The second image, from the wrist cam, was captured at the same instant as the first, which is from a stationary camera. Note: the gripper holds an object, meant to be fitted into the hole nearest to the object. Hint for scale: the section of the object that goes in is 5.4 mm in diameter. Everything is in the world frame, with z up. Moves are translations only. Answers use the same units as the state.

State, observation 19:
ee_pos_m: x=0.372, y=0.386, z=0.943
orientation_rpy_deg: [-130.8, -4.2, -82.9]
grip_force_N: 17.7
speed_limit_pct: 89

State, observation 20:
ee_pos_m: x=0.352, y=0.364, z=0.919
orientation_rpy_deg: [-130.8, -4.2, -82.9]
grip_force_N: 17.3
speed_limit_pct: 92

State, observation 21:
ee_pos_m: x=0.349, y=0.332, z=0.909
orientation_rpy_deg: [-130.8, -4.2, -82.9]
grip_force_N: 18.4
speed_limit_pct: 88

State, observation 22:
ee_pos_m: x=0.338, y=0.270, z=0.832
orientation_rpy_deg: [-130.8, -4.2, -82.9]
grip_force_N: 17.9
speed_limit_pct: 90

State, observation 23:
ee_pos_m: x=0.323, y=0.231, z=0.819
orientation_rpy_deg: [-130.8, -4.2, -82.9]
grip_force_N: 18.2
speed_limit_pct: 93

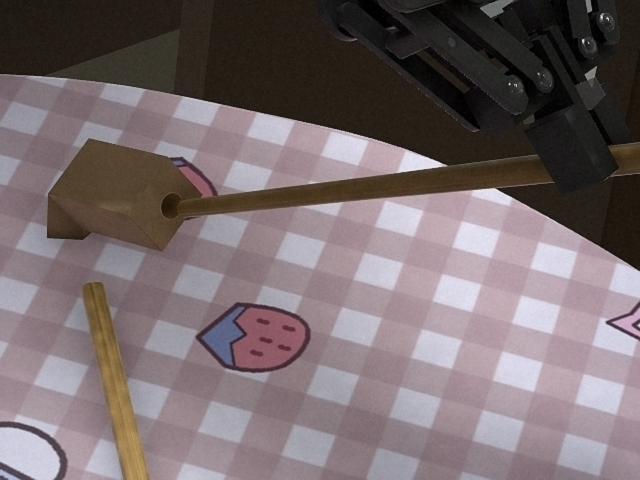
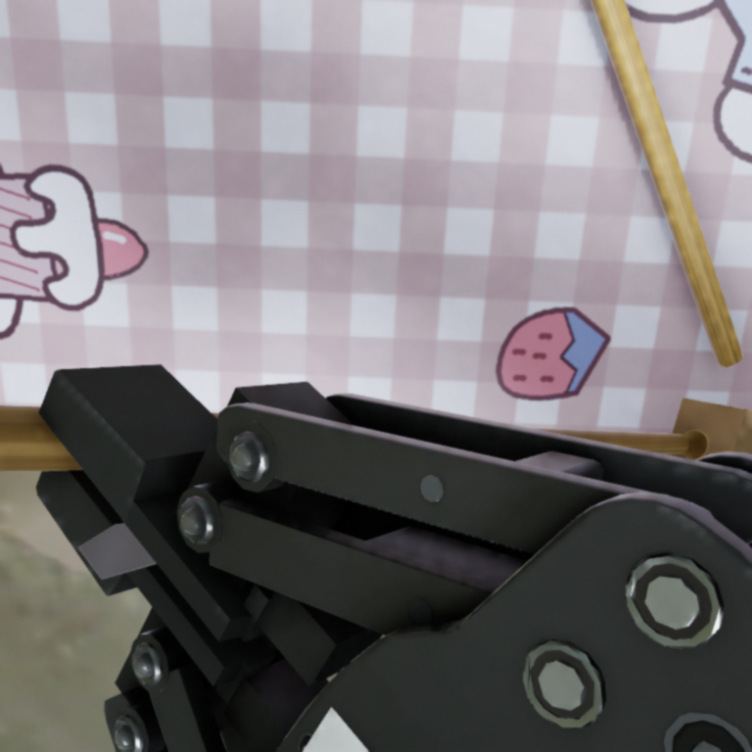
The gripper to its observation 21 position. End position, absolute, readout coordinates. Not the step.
x=0.349, y=0.332, z=0.909

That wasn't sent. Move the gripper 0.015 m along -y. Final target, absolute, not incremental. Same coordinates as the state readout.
x=0.323, y=0.216, z=0.819

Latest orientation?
[-130.8, -4.2, -82.9]
